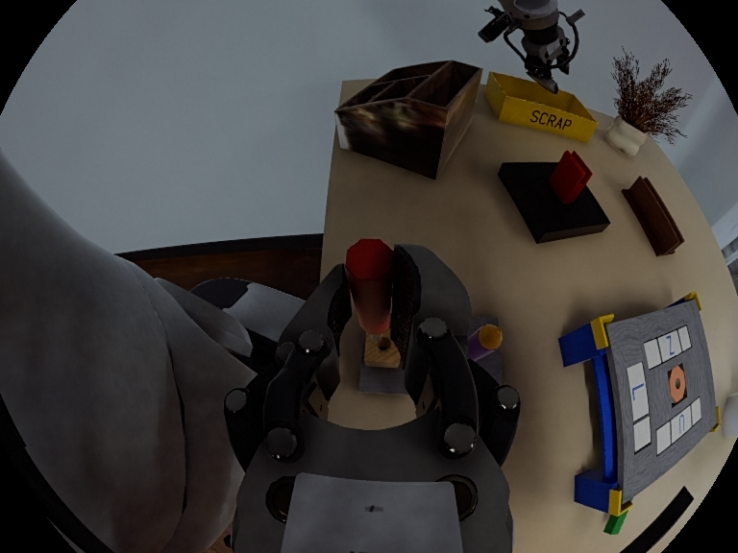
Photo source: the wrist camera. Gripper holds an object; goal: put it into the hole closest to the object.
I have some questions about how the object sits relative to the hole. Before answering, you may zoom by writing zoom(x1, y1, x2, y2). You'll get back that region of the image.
zoom(330, 290, 430, 390)
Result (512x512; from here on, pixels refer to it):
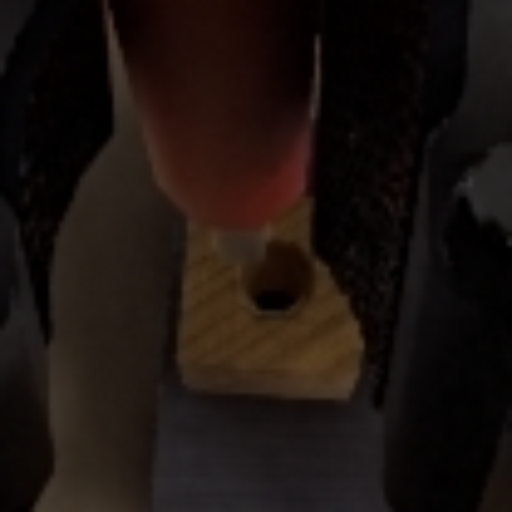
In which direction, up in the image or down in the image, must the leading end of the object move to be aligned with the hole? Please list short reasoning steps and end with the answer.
Lower end at (240, 237), hole at (274, 279)
Gap along the axis ≈ 23.6 mm
Pushed straight in, it lands at (242, 271)
Its miss has a component of 8.8 px up in the image
Scale that way ≈ 5.87 px/mm
Offset = 8.8 / 5.87 = 1.5 mm
Final answer: down
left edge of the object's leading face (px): (211, 238)
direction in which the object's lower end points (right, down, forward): [0.05, 0.44, 0.90]
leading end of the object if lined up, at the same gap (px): (275, 247)
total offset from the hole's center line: 5.5 mm
